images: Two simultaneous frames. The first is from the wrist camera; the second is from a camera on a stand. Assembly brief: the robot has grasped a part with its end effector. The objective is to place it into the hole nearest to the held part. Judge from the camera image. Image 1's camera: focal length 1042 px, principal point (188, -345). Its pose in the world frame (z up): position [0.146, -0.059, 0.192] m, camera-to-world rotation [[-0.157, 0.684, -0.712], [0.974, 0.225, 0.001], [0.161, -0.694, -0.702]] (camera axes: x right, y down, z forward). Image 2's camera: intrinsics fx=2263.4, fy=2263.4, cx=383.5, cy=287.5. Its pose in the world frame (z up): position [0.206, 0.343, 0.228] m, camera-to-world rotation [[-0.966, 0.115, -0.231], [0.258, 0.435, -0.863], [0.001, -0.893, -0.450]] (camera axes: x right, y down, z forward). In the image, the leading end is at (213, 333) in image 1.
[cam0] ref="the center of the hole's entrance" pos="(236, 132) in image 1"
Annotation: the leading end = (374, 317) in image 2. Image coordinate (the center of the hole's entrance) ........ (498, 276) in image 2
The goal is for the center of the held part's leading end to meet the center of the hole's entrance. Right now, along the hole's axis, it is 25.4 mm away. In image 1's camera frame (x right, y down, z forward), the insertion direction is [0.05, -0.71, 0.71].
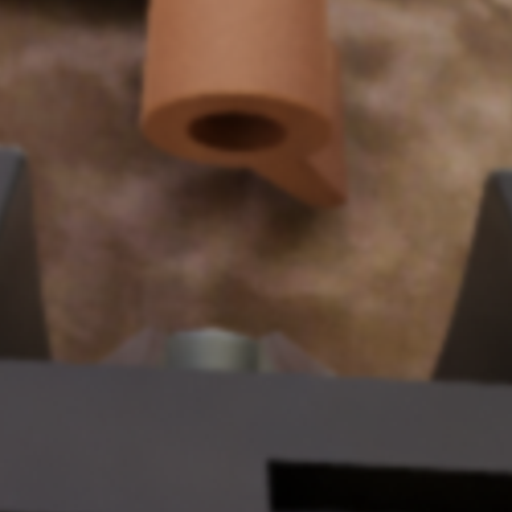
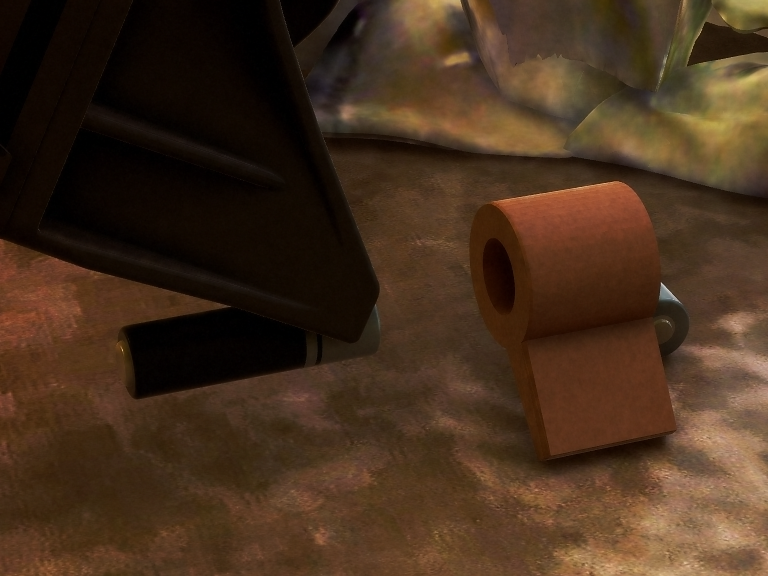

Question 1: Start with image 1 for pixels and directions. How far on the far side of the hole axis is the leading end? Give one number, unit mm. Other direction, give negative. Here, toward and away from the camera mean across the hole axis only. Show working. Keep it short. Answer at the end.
Image 1: leading end at (213, 333), hole at (236, 132)
Image 2: leading end at (374, 317), hole at (498, 276)
Let g be the gap along the axis, d the offset away from image 1's camera, and s the offset to the right in image 1
s ≈ -2.9 mm
In image 1 it looks 25.4 mm out along the axis: 0.94 g + 0.35 d = 25.4
In image 2 it looks 3.6 mm across the axis (down is positive): 0.95 d + 0.31 s = 3.6
Solving: g = 25.3 mm, d = 4.7 mm
Answer: +4.7

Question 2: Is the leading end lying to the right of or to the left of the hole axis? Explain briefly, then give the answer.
Leading end at (213, 333), hole at (236, 132)
Gap along the axis ≈ 25.4 mm
Pushed straight in, it lands at (218, 143)
Its miss has a component of 18.5 px to the left
Scale that way ≈ 6.5 px/mm
Offset = 18.5 / 6.5 = 2.8 mm
Answer: Left

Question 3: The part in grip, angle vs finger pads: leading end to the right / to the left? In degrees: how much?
Hard to tell from this view: somewhere between 23° left and 8° right. I'd look again from closer, or from another side.

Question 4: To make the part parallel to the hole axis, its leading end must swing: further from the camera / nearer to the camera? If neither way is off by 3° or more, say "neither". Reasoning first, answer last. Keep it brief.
If it were straight, the part would be seen about 78° from end-on
It's seen about 79° from end-on
Its back end leans 79 - 78 = 1° further from the camera, so its leading end points nearer to the camera
Answer: neither
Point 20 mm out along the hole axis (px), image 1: (234, 280)
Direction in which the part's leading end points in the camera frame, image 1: [0.06, -0.71, 0.70]
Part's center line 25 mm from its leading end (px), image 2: (251, 340)
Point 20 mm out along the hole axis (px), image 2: (403, 293)
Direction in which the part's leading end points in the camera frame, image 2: [0.93, -0.17, 0.31]
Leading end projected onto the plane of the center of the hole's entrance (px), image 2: (493, 296)

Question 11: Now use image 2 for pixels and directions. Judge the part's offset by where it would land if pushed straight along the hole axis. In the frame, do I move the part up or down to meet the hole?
up

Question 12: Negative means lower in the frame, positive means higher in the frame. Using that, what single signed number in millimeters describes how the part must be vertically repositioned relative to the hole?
+3.6 mm
